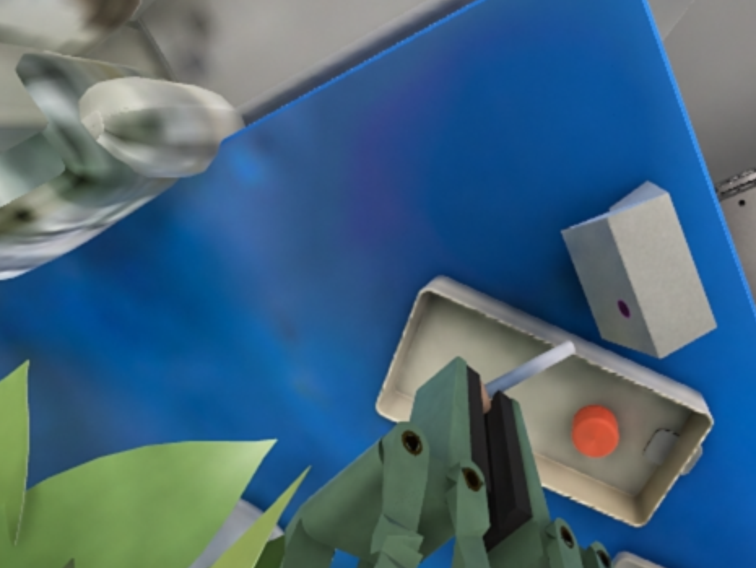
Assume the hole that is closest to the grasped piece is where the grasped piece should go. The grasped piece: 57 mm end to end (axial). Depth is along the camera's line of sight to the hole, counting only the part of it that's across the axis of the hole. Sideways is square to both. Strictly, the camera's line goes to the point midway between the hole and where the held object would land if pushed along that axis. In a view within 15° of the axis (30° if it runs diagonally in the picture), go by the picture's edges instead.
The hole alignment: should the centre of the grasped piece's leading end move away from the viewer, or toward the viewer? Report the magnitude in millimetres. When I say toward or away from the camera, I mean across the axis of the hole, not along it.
14.9 mm toward
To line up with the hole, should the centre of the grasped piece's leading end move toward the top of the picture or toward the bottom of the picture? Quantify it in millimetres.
4.3 mm up
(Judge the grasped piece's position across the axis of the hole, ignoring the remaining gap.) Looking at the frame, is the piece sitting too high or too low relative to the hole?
Too low
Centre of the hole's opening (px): (623, 308)
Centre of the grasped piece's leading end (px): (572, 346)
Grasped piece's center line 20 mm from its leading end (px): (532, 367)
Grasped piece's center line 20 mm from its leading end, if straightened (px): (531, 366)
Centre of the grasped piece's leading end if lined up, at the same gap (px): (577, 332)
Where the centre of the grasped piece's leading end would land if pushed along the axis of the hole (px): (616, 323)
